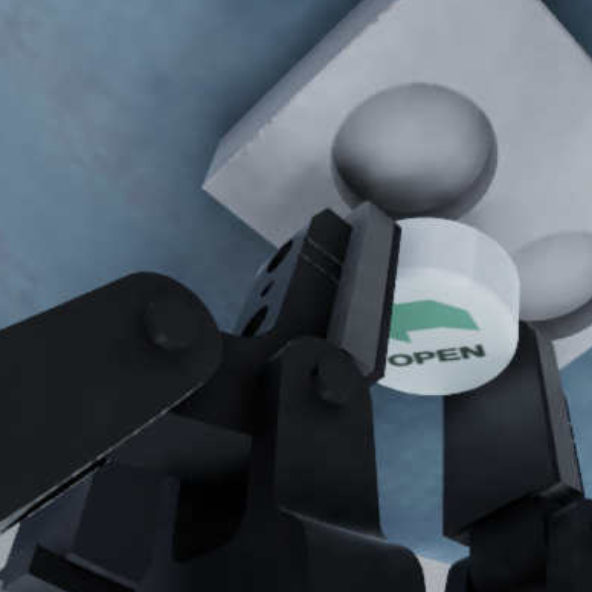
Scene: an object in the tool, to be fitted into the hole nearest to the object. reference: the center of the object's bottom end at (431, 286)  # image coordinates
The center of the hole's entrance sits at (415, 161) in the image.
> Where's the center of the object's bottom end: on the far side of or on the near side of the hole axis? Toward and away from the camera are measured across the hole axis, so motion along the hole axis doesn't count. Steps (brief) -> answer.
Leading end at (431, 286), hole at (415, 161)
Gap along the axis ≈ 26.5 mm
Pushed straight in, it lands at (417, 210)
Its miss has a component of 48.3 px to the far side
Scale that way ≈ 4.03 px/mm
Offset = 48.3 / 4.03 = 12.0 mm
=> Far side
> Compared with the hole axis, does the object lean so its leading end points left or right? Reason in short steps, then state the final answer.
Leading end at (431, 286)
10 mm back along its center line: (425, 325)
If it were straight, that would be at (437, 322)
The difference has a component of 12.9 px left
At about 5.86 px/mm, that's 12.9 / 5.86 = 2.2 mm
Its rear end leans asin(2.2 / 10) = 13° that way, so its leading end points right
=> Right
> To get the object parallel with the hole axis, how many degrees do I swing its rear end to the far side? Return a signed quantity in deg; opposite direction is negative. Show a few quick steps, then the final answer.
Leading end at (431, 286)
10 mm back along its center line: (425, 325)
If it were straight, that would be at (437, 322)
The difference has a component of 1.6 px to the far side
At about 4.22 px/mm, that's 1.6 / 4.22 = 0.4 mm
Its rear end leans asin(0.4 / 10) = 2° that way, so its leading end points to the near side
=> -2
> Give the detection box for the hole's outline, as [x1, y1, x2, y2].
[330, 82, 497, 232]
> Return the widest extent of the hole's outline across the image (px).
169
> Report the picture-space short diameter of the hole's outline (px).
148
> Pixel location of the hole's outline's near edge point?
(400, 84)
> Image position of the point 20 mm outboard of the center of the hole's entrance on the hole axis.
(425, 212)
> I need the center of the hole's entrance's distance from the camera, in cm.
13.7 cm
